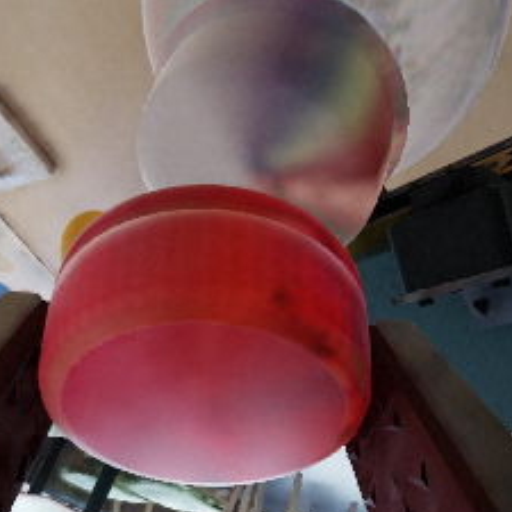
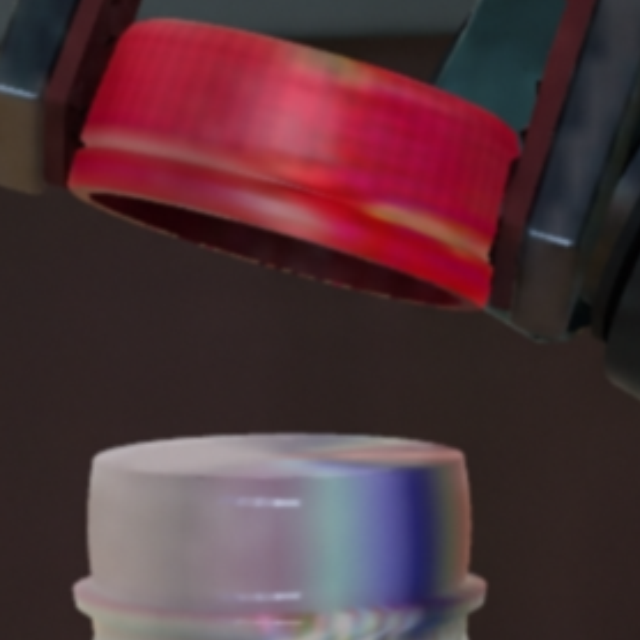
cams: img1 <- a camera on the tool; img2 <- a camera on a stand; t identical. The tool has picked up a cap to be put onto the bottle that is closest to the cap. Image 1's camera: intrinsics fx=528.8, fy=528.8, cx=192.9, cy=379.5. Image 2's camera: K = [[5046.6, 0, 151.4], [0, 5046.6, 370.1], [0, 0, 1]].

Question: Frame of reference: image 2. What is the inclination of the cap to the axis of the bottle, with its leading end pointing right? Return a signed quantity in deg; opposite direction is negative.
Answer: -17

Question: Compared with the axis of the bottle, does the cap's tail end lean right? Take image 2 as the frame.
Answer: yes

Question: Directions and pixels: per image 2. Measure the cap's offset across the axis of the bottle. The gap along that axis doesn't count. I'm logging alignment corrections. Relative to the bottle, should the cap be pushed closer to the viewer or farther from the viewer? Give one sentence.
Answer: It should be pushed farther from the viewer.

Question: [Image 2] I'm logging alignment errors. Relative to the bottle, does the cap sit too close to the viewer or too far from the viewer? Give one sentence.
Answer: It sits too close to the viewer.

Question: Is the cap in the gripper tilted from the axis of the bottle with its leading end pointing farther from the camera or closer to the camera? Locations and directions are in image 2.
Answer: closer

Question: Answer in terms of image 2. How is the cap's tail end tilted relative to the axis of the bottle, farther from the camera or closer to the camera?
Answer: farther

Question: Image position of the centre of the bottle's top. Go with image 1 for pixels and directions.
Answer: [249, 184]

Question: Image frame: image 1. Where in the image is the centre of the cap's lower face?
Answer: [207, 315]

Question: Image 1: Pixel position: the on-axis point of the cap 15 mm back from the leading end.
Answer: [202, 404]

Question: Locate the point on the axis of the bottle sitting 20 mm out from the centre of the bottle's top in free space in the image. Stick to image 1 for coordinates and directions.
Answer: [205, 291]

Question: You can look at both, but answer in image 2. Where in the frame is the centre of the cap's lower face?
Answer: [275, 249]

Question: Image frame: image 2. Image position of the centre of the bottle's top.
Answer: [278, 456]

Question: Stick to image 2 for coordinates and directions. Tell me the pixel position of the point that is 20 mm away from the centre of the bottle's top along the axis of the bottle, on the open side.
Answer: [275, 248]

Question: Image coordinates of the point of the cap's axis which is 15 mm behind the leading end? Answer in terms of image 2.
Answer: [319, 98]

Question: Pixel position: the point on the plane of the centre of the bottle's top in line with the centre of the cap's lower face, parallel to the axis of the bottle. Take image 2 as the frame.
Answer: [277, 463]

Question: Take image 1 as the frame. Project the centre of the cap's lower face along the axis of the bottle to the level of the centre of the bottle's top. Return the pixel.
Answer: [249, 210]
